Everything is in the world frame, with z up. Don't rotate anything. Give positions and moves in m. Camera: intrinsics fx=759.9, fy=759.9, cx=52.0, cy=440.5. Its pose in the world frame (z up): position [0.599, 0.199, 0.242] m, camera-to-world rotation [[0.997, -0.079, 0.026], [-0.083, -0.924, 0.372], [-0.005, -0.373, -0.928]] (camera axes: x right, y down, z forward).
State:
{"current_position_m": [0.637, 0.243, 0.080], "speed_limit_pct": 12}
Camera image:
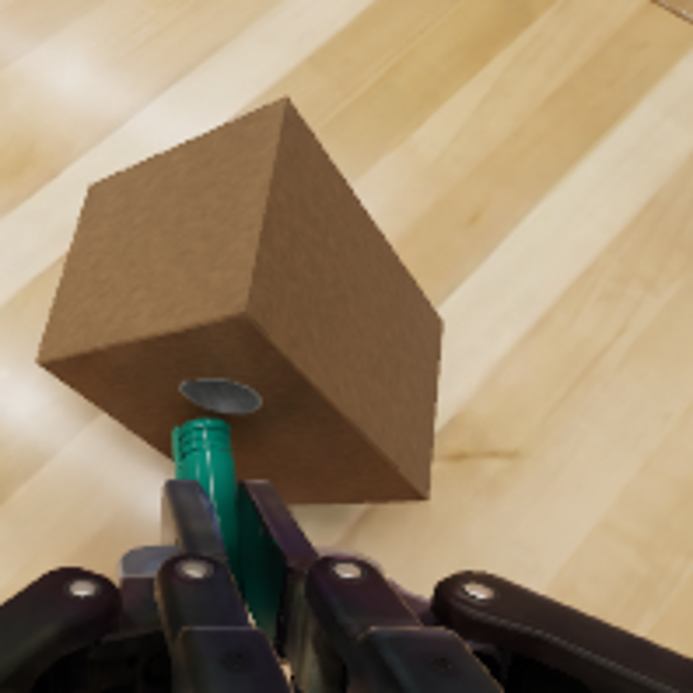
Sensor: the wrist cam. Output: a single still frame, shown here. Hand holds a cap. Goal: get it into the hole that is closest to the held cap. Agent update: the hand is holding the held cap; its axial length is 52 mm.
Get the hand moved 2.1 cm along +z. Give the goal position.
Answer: [0.637, 0.243, 0.101]
